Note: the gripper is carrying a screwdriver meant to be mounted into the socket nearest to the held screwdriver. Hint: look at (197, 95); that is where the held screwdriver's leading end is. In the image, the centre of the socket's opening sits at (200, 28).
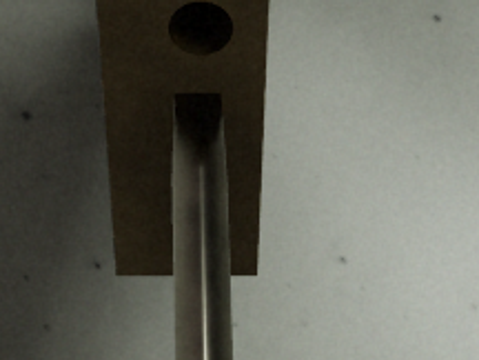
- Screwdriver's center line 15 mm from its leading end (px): (200, 233)
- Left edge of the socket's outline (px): (168, 28)
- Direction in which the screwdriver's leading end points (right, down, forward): [-0.03, -0.91, 0.42]
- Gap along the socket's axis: 2.3 mm
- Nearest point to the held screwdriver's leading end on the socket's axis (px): (200, 46)
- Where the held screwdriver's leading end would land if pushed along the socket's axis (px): (197, 77)
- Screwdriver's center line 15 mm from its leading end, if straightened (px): (197, 216)

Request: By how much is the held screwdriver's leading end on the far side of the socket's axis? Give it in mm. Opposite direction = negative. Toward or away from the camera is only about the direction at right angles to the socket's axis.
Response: 5.3

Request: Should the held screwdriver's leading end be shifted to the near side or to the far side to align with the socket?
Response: Near side

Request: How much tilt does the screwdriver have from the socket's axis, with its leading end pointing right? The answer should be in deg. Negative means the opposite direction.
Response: -1

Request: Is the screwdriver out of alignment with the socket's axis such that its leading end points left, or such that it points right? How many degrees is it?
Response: Left, 1 degree

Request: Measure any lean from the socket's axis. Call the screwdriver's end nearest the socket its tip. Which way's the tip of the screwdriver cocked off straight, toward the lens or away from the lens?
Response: Toward
